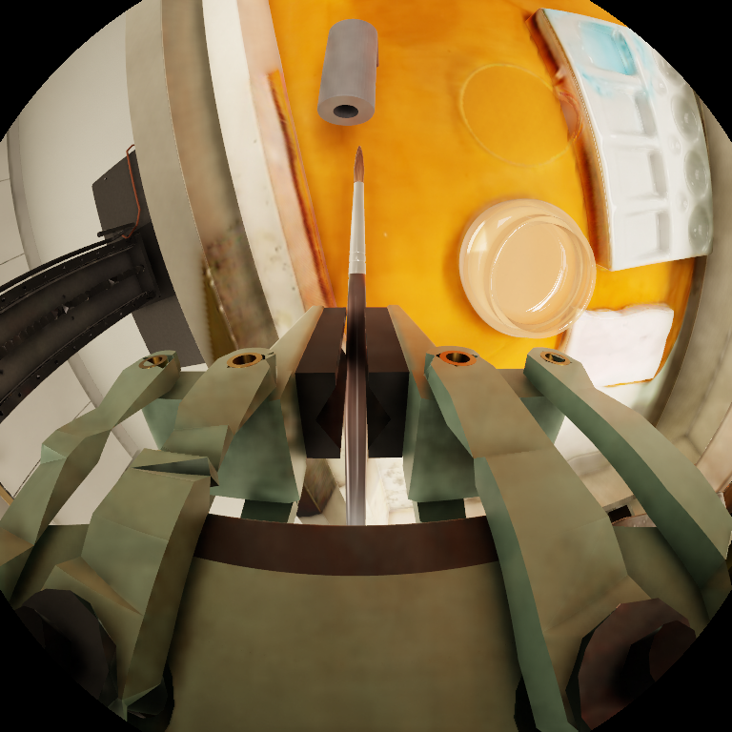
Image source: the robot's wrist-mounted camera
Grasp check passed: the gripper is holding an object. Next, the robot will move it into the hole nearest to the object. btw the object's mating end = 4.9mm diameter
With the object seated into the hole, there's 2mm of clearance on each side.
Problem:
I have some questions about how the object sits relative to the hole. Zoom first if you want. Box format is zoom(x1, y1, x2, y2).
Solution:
zoom(270, 50, 440, 220)
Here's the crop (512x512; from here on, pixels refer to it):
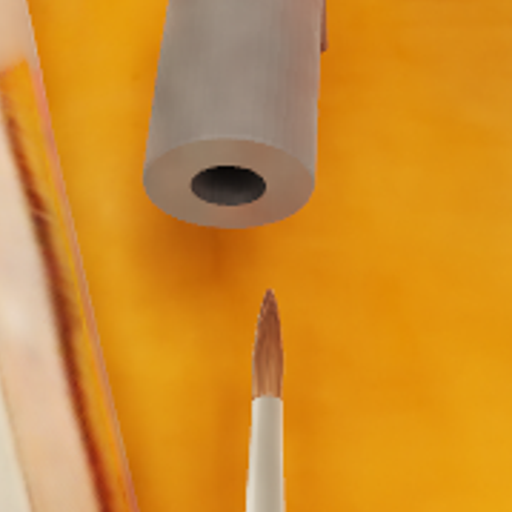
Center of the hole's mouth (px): (228, 186)
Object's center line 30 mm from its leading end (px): (265, 481)
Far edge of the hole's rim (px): (227, 205)
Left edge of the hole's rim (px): (190, 185)
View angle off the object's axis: 55 degrees
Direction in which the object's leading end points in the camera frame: [0.01, -0.99, -0.13]
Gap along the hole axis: 6.4 mm
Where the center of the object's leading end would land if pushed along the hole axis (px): (271, 251)
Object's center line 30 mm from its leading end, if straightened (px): (260, 489)
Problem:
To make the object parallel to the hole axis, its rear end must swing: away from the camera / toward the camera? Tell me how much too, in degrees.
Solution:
Away, 5 degrees
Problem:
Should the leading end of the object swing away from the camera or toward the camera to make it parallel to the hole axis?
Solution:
Toward
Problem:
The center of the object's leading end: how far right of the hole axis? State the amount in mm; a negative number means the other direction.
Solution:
6.0
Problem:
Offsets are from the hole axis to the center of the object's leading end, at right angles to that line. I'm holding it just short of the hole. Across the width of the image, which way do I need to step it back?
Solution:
To the left.
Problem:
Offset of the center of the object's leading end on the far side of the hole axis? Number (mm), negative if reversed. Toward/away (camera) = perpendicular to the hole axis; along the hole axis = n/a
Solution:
15.8
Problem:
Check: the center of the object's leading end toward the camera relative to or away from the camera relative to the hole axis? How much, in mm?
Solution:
Away, 15.8 mm
